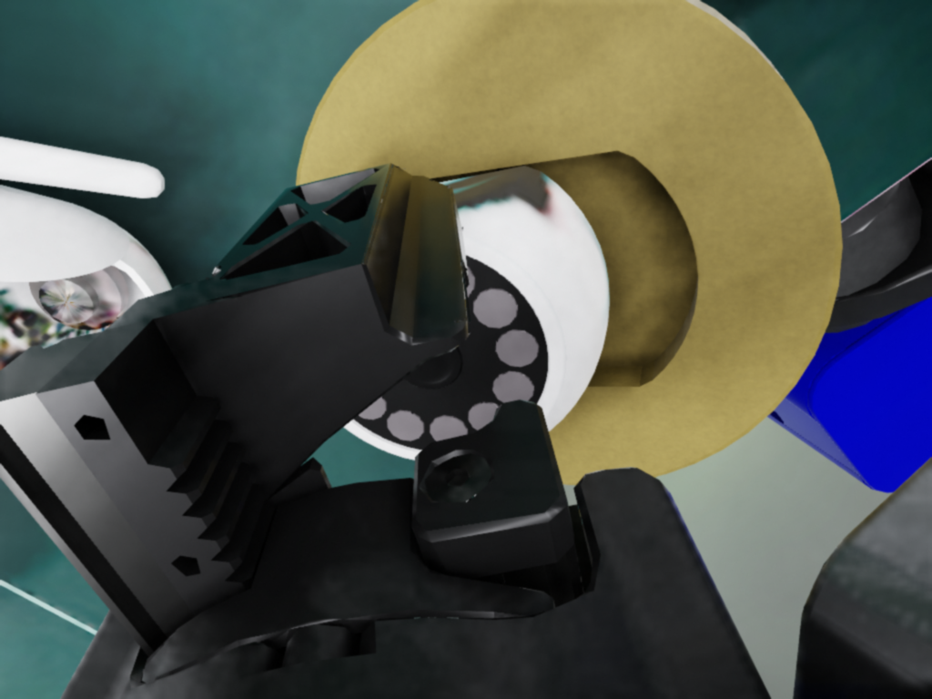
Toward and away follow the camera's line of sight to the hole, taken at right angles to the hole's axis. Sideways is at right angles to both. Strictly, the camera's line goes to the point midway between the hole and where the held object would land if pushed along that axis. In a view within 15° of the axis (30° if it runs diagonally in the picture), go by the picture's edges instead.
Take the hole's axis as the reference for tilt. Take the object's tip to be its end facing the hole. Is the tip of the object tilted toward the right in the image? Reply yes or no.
no
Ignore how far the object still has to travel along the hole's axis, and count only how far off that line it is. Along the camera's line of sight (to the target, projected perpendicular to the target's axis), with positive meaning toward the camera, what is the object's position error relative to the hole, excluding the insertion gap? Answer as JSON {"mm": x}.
{"mm": -11.4}
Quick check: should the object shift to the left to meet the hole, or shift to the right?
It should shift to the right.
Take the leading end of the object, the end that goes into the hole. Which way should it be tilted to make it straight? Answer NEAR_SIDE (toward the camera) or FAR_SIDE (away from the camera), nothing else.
NEAR_SIDE
